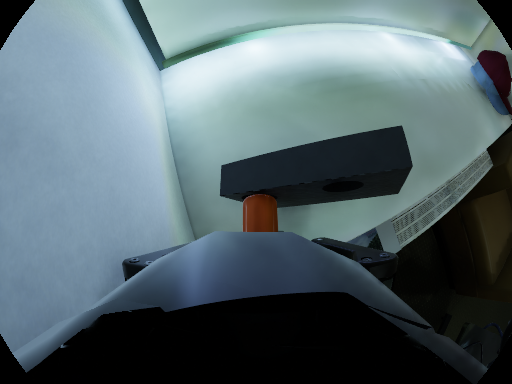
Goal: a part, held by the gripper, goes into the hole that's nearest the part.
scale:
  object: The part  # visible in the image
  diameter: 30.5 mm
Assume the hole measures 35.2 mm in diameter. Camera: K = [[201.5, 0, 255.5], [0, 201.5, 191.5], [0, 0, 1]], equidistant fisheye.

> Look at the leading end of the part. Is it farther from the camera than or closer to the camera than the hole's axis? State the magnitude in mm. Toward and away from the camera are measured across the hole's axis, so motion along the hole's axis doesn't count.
Hard to tell from this view: probably between 20.0 mm closer and 0.0 mm. A closer look or another angle would help.

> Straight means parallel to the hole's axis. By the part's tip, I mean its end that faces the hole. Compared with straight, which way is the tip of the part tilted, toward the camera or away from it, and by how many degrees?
Away from the camera, 11°

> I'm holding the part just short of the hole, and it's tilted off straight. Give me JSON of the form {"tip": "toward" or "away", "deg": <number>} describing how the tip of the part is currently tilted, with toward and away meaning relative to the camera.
{"tip": "away", "deg": 11}
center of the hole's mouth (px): (259, 198)
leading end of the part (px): (259, 199)
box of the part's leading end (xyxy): [244, 192, 274, 204]
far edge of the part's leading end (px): (259, 204)
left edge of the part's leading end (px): (244, 199)
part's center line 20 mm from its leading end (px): (260, 220)
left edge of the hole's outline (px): (241, 198)
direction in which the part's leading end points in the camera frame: [-0.01, -0.91, 0.42]
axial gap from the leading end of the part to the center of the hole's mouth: 3.3 mm
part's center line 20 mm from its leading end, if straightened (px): (259, 221)
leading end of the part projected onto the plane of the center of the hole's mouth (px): (259, 195)
